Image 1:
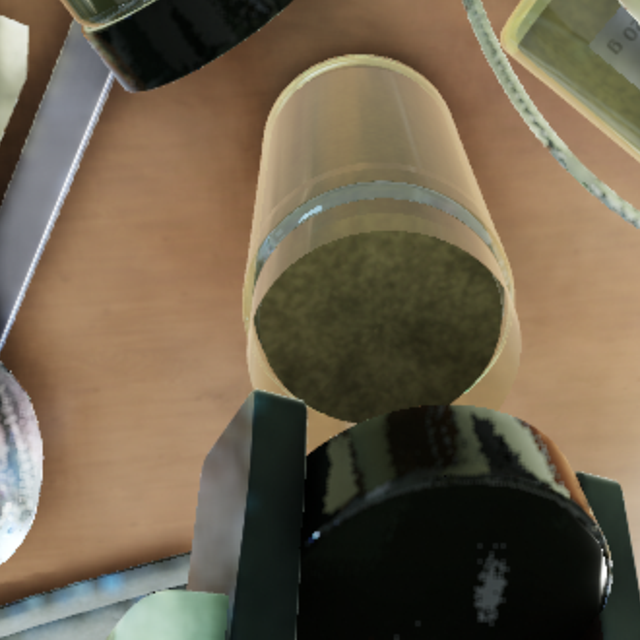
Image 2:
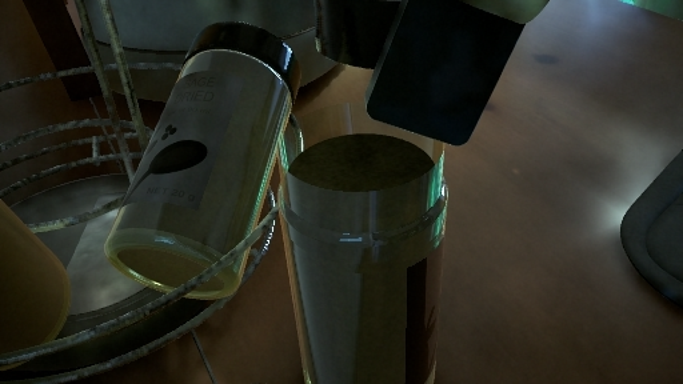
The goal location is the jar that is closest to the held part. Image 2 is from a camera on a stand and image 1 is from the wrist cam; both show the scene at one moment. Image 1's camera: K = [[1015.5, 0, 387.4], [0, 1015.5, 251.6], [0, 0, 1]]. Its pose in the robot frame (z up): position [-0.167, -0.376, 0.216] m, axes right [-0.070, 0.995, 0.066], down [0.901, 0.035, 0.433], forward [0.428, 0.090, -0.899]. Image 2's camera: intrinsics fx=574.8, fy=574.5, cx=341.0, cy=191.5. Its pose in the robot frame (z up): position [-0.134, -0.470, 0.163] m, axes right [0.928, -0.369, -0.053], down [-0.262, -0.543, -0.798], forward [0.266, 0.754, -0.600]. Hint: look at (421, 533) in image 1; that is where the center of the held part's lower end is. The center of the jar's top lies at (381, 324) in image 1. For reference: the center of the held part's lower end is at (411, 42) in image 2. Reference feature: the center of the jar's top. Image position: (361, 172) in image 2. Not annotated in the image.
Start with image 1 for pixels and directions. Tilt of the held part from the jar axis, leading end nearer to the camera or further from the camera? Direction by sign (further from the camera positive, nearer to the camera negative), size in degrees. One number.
-5
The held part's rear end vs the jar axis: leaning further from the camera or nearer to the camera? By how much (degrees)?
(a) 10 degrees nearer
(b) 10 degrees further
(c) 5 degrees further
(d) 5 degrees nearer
c
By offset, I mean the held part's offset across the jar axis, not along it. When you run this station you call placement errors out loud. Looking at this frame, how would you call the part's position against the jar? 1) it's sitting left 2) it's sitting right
2
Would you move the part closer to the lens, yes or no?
Yes
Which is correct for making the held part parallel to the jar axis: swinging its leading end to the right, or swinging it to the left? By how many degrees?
Right, 6 degrees
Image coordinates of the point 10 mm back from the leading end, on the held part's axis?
(437, 591)
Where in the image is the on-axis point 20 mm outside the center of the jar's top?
(390, 398)
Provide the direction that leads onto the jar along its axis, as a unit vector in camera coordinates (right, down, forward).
[-0.07, -0.43, 0.90]
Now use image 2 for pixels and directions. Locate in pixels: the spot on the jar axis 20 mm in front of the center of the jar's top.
(358, 100)
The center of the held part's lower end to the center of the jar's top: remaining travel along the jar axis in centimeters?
2.89 cm
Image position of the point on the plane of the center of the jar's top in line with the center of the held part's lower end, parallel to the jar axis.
(409, 148)
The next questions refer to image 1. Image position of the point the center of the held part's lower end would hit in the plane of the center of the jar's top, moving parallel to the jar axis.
(403, 410)
